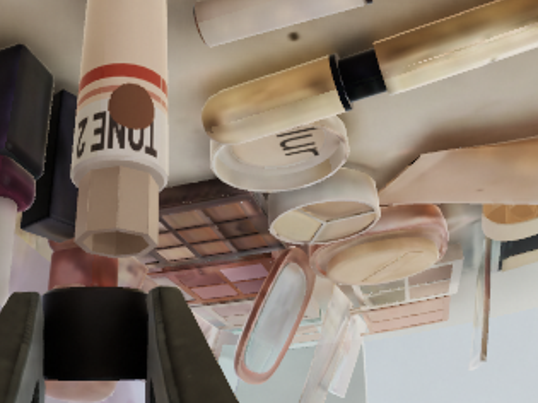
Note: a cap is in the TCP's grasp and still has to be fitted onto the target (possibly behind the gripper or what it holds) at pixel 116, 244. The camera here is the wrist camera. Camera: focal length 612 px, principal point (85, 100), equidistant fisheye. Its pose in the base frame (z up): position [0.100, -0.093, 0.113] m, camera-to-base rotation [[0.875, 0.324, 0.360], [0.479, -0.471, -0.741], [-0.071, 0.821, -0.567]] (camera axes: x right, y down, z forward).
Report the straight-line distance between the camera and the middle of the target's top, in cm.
11.3 cm
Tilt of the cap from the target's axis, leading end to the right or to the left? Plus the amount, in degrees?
4° left
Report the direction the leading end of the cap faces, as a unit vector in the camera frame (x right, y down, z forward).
[0.00, -0.90, 0.43]
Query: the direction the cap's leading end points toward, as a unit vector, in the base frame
[-0.13, 0.10, -0.99]
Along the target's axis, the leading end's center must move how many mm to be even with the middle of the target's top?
9.0 mm
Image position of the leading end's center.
(95, 293)
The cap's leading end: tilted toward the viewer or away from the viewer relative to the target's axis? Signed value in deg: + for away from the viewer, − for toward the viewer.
-9
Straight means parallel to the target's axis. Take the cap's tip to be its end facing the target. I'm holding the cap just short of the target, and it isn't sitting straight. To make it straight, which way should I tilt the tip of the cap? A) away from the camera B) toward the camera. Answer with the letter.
A
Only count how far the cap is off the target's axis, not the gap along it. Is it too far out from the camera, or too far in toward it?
Too far out from the camera, 2.7 mm.
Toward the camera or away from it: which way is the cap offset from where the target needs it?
Away
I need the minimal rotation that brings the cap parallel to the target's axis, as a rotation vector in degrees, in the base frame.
[-6, -8, 0]
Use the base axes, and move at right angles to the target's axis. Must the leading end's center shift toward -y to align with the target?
No
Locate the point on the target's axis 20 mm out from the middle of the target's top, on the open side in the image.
(109, 350)
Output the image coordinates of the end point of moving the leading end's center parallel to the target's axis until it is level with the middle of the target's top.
(98, 248)
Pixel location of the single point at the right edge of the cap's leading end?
(149, 292)
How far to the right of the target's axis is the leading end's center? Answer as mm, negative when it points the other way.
-3.2
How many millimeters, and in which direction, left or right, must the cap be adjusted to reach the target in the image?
3.2 mm, right
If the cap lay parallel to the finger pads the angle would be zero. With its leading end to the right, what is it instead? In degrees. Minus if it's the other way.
0
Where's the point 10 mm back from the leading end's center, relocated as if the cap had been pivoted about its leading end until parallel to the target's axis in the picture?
(91, 346)
